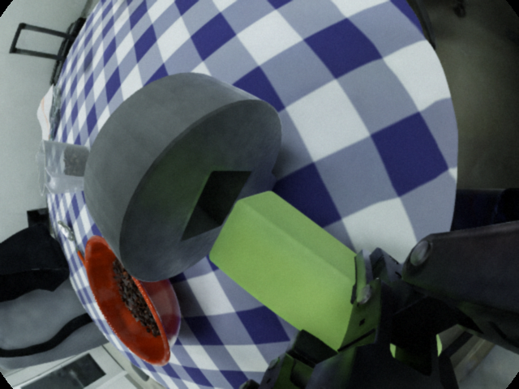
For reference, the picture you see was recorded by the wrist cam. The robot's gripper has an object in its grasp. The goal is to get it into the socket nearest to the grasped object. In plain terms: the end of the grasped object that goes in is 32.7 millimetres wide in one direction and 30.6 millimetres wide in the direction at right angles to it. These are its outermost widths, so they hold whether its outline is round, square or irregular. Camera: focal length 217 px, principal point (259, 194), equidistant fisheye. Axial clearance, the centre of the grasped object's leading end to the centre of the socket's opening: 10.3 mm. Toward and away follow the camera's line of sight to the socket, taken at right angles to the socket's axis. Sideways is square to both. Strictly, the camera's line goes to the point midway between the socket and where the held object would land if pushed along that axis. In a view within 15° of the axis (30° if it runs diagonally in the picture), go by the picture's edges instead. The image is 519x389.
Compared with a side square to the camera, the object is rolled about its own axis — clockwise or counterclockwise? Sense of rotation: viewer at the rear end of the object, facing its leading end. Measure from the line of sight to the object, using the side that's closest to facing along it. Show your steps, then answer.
Across its leading end, its midline runs from (224, 244) to (254, 192)
Square to the camera, that would run from (216, 246) to (259, 193)
So it's rolled about 30° counterclockwise
Final answer: counterclockwise
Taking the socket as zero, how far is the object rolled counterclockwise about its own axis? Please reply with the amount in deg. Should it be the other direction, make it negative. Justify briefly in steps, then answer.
Across its leading end, its midline runs from (224, 244) to (254, 192)
Matched to the socket, that would run from (223, 244) to (255, 191)
So it's rolled about 2° counterclockwise
Final answer: 2
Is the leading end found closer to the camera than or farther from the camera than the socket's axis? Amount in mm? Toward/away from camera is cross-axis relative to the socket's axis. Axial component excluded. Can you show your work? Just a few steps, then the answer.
Leading end at (238, 220), socket at (217, 204)
Gap along the axis ≈ 10.3 mm
Pushed straight in, it lands at (221, 206)
Its miss has a component of 4.6 px farther from the camera
Scale that way ≈ 0.85 px/mm
Offset = 4.6 / 0.85 = 5.4 mm
Final answer: farther, 5.4 mm
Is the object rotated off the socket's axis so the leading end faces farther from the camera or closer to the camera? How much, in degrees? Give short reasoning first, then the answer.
Leading end at (238, 220)
50 mm back along its center line: (329, 289)
If it were straight, that would be at (328, 289)
The difference has a component of 0.3 px farther from the camera
At about 0.55 px/mm, that's 0.3 / 0.55 = 0.5 mm
Its rear end leans asin(0.5 / 50) = 1° that way, so its leading end points closer to the camera
Final answer: closer, 1°
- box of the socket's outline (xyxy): [178, 170, 252, 243]
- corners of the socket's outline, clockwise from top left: (212, 171), (252, 170), (221, 225), (178, 243)
